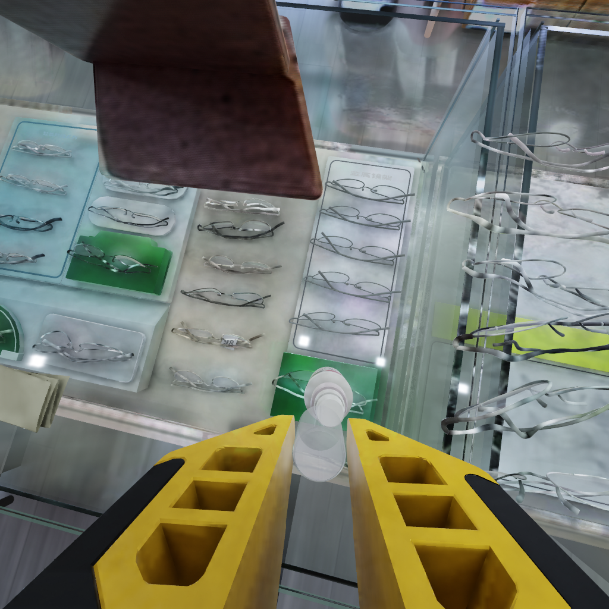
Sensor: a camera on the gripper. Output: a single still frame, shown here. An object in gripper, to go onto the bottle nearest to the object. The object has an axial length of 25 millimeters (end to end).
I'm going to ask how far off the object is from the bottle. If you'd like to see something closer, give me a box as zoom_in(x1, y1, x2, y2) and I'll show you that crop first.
zoom_in(280, 360, 390, 470)
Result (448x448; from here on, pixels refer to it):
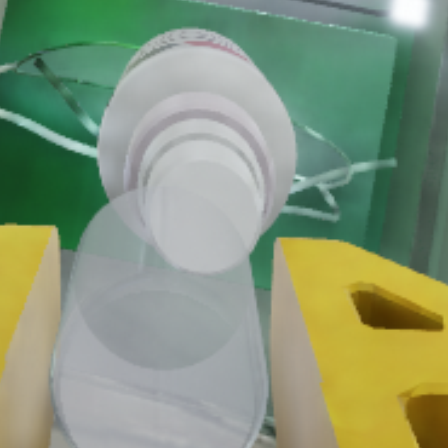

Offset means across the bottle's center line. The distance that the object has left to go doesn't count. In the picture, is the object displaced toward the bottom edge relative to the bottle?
Yes

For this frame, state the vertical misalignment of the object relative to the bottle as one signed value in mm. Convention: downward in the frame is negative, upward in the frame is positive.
-1.9 mm

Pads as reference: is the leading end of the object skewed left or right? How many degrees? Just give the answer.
0 degrees

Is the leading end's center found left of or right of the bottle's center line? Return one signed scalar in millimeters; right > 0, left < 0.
-4.2

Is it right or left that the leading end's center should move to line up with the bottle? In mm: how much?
Right, 4.2 mm

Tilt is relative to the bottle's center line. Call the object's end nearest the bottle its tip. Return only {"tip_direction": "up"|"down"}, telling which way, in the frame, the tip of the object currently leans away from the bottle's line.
{"tip_direction": "up"}

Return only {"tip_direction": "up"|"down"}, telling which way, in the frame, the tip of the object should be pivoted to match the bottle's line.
{"tip_direction": "down"}

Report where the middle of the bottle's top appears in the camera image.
(203,216)

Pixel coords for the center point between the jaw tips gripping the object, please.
(158,284)

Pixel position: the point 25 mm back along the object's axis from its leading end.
(157,390)

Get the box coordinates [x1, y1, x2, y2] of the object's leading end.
[73, 185, 251, 369]

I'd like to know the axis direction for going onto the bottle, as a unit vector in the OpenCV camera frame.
[0.06, 0.16, 0.99]

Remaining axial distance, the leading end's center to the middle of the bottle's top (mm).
Unclear when looking along the axis: roughly 12 to 26 mm. A look from the side would help.

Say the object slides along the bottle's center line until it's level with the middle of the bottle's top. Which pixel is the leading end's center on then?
(163,234)

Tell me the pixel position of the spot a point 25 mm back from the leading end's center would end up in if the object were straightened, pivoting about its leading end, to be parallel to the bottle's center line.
(157,366)

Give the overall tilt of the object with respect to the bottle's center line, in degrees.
4 degrees
